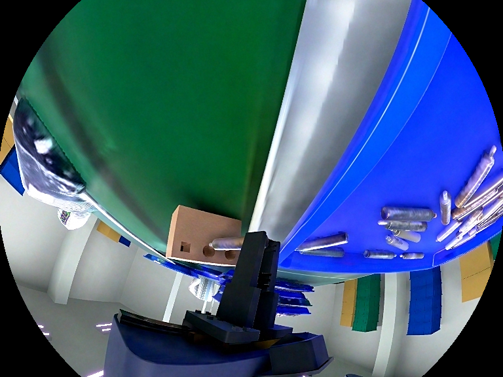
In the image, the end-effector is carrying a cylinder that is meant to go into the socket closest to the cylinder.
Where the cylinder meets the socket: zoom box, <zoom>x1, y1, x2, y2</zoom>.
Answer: <zoom>170, 210, 270, 310</zoom>
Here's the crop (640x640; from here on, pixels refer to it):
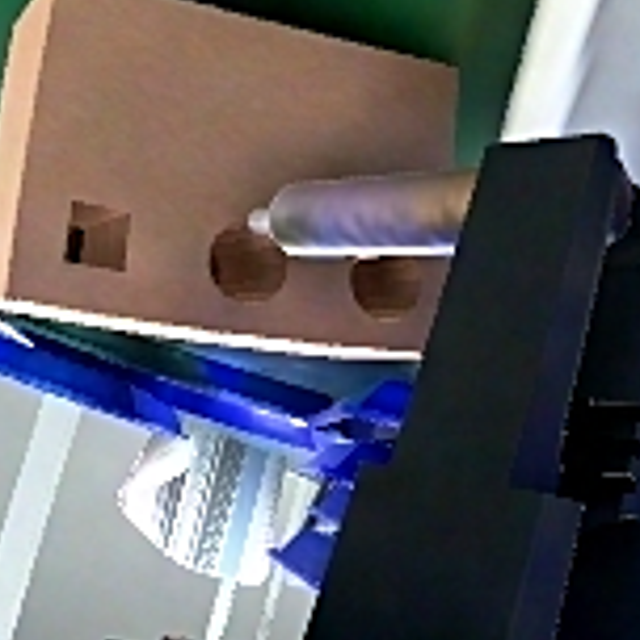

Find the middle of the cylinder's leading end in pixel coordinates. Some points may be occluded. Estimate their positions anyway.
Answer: x=255, y=221

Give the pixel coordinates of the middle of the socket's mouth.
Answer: x=248, y=262

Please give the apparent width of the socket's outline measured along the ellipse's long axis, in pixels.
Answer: 85

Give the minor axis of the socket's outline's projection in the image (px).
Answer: 78

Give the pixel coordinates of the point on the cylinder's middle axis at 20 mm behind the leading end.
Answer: x=342, y=217

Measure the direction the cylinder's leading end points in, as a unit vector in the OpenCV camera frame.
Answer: [-0.77, 0.25, 0.59]

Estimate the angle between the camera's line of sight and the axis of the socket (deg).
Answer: 21

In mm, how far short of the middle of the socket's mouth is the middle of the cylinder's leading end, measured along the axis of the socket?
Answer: 0.5 mm

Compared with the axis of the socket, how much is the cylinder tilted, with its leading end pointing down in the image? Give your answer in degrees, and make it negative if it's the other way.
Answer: -7

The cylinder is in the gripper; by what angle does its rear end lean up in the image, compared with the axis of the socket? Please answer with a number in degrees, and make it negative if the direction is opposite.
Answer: -7

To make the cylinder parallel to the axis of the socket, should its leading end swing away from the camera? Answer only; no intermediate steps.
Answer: Yes

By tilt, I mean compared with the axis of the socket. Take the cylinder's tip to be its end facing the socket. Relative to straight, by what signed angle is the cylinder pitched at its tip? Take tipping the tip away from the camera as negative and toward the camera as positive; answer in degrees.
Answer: +14°

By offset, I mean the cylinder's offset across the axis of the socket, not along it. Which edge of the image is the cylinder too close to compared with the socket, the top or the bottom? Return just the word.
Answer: top

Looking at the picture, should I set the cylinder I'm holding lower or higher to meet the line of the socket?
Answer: lower

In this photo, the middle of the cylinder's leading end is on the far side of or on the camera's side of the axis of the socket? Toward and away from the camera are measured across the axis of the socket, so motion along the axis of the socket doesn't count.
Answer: Far side

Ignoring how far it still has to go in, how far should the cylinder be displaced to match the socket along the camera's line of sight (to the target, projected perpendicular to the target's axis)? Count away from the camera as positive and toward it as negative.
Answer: -2.5 mm
